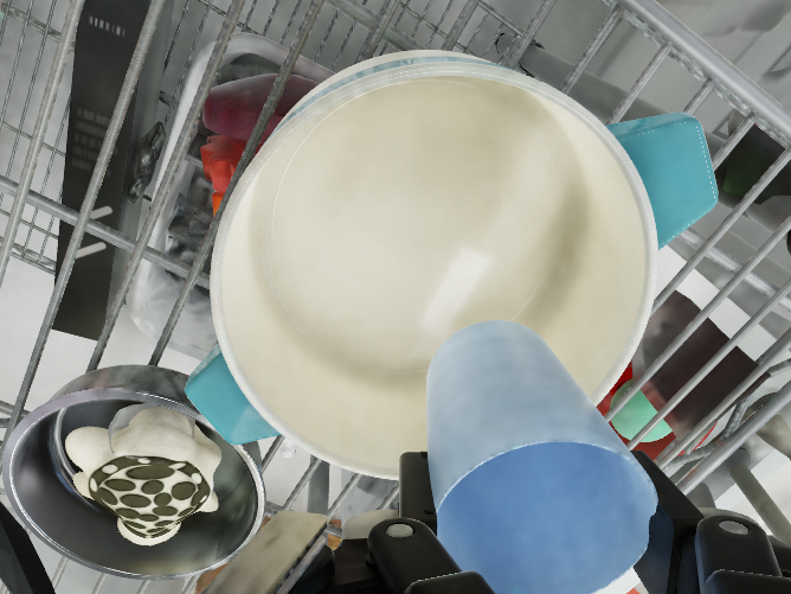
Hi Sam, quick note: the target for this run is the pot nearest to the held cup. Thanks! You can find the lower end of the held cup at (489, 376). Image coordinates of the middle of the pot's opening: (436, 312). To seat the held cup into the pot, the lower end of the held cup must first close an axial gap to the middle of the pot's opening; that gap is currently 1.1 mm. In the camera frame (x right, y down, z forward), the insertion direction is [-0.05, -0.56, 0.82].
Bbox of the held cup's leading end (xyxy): [426, 318, 553, 428]
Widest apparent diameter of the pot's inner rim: 436 px
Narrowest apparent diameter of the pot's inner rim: 392 px
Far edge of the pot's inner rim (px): (486, 466)
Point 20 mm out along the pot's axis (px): (445, 348)
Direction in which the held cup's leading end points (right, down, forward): [-0.04, -0.54, 0.84]
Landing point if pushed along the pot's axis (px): (488, 374)
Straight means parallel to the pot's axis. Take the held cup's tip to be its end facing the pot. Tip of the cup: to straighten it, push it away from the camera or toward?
Toward
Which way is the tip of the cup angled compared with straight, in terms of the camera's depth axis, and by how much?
Away from the camera, 2.2°
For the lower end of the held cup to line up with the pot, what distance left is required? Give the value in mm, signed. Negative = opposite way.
9.3
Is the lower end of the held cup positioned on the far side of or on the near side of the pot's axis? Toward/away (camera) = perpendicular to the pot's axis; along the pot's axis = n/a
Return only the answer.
Far side
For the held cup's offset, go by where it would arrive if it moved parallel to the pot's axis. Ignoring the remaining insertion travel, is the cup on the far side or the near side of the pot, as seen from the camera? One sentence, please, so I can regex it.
It is on the far side.
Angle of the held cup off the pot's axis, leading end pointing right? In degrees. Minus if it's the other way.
0.2
